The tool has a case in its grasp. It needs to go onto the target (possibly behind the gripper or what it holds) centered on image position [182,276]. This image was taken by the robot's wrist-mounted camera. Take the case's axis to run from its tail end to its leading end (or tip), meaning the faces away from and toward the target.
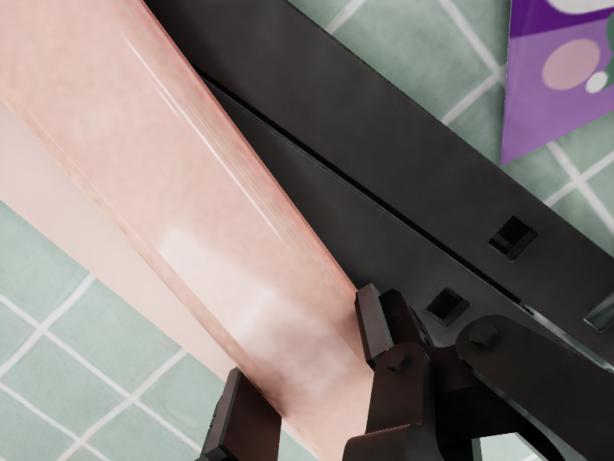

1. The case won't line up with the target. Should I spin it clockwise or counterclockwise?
Spin it 9° counterclockwise.
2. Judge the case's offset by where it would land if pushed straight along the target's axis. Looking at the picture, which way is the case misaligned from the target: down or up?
Up
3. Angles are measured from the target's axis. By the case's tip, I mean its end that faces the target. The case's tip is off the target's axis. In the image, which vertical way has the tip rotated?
Down
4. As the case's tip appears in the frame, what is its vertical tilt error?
Tip tilted down
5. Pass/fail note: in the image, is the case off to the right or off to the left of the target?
Off to the right
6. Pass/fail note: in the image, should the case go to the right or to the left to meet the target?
To the left
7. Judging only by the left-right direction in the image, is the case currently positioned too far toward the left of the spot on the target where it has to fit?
No
